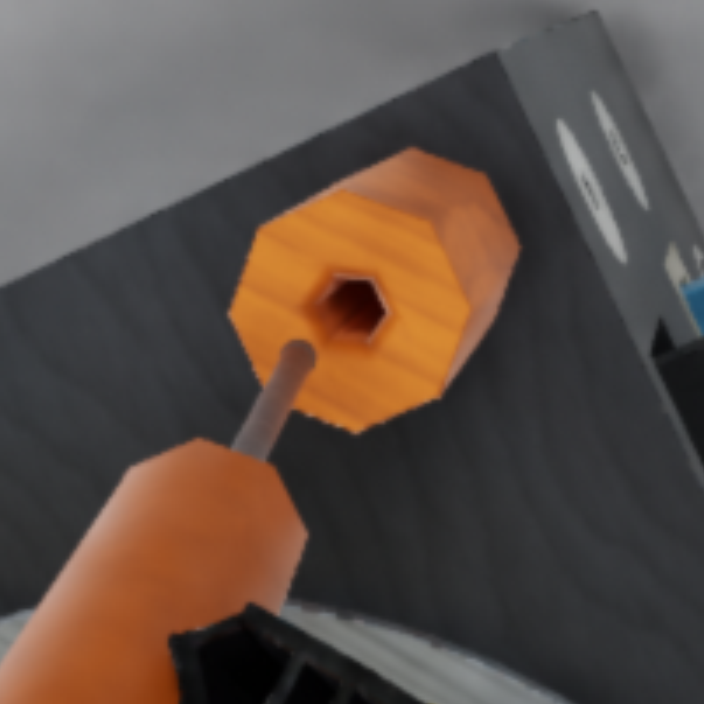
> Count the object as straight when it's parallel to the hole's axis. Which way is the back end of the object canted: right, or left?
It's canted right.
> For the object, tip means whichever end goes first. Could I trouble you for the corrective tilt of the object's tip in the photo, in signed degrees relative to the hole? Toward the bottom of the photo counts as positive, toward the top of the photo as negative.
+6°
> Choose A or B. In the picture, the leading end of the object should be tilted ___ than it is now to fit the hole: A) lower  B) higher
A
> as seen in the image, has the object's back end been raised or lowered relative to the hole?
it's been lowered.
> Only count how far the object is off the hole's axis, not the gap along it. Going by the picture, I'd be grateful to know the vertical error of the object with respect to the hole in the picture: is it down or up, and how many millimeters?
Down, 3.6 mm
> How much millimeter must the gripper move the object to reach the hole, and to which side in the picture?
4.1 mm to the right
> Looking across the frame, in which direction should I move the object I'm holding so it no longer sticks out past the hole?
To the right.
